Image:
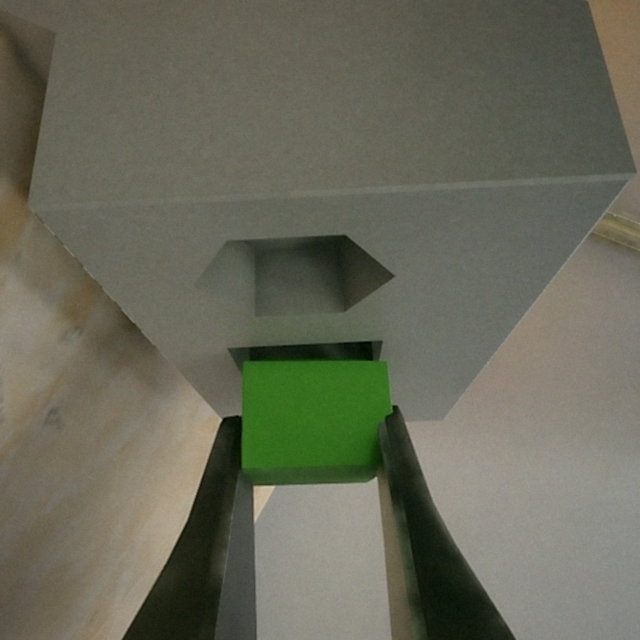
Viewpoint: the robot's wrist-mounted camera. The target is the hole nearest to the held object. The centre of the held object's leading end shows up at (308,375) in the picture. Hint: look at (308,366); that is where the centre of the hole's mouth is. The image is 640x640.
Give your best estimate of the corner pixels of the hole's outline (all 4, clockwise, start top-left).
(226,347), (383,340), (374,382), (249,388)
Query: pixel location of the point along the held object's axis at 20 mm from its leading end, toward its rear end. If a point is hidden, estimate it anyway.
(311,459)
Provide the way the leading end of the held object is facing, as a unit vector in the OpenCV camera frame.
[-0.04, -0.93, 0.38]
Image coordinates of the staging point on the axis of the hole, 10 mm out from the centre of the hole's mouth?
(310,408)
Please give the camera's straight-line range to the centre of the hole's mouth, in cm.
14.1 cm
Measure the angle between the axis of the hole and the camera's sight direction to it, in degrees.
73°
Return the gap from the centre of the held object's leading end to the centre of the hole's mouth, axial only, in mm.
2 mm
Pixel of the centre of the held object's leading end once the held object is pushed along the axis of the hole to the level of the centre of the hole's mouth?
(308,368)
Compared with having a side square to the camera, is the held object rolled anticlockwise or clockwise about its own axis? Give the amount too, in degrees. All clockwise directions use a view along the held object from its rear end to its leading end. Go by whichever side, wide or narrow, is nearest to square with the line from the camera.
clockwise, 6°
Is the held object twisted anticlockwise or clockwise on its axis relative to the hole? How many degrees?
clockwise, 9°
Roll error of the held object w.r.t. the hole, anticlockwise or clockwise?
clockwise
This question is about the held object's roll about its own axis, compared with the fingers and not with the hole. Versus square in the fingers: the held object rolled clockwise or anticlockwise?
clockwise
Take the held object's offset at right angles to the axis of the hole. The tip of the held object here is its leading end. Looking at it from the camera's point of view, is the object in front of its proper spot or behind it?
behind
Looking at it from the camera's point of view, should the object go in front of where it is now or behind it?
front
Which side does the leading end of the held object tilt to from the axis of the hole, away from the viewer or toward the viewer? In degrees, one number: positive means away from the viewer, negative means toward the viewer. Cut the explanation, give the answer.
1
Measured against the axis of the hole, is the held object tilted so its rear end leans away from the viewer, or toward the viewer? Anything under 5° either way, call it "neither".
neither
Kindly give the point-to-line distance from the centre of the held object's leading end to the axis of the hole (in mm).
2 mm
